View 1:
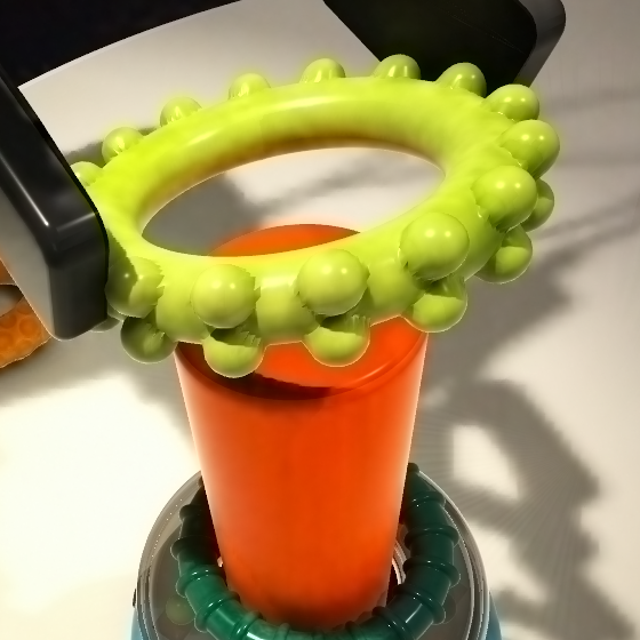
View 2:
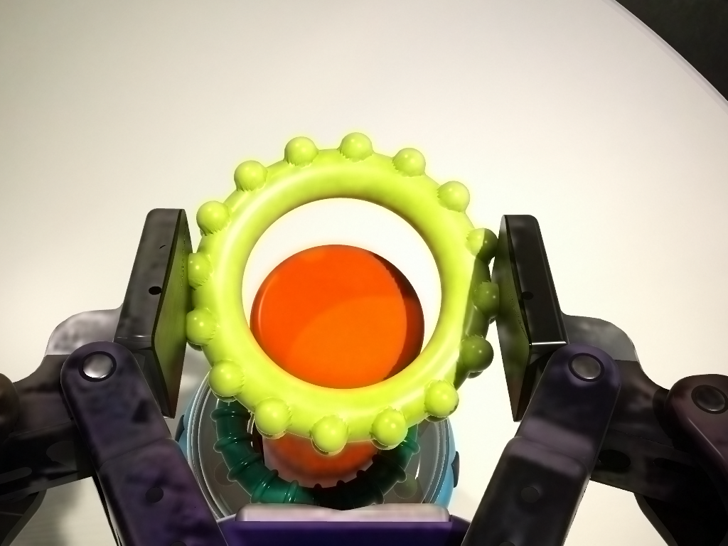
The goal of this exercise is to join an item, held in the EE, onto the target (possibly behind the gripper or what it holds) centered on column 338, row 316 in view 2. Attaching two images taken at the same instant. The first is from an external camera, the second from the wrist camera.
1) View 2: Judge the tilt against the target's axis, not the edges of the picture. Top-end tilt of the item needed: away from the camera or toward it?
The top end needs tilting 12° away from the camera.
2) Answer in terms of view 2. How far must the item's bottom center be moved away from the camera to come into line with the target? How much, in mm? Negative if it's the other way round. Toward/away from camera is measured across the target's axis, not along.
0
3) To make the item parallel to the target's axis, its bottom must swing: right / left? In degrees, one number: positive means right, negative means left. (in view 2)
-1
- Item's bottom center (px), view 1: (292, 242)
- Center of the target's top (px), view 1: (295, 295)
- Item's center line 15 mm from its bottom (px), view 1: (278, 141)
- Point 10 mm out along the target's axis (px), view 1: (293, 243)
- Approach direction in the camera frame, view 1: [0.15, 0.61, 0.78]
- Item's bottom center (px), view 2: (341, 298)
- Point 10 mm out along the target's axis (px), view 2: (341, 298)
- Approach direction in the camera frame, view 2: [-0.09, 0.44, 0.89]
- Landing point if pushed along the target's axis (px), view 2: (338, 317)
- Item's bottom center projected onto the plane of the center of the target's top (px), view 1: (294, 295)
